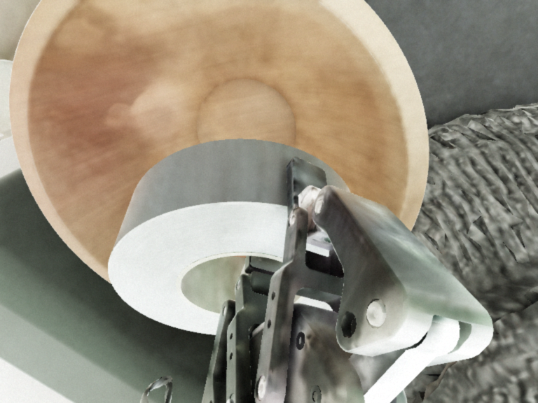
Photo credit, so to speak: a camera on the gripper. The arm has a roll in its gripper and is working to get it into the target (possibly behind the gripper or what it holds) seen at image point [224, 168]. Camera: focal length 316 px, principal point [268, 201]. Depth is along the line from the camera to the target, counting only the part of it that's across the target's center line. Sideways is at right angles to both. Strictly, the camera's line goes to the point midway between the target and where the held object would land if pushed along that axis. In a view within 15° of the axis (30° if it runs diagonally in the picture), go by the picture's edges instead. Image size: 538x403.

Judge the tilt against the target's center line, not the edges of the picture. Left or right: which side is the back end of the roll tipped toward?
Right
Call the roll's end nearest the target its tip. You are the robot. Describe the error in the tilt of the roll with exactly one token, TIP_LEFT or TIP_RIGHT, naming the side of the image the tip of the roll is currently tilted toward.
TIP_LEFT
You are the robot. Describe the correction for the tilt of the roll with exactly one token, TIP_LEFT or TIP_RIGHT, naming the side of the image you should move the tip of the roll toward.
TIP_RIGHT
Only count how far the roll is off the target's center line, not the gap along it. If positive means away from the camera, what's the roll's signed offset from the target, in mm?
+2.6 mm
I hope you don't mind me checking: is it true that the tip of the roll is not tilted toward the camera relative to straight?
No
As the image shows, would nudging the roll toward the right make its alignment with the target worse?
Yes
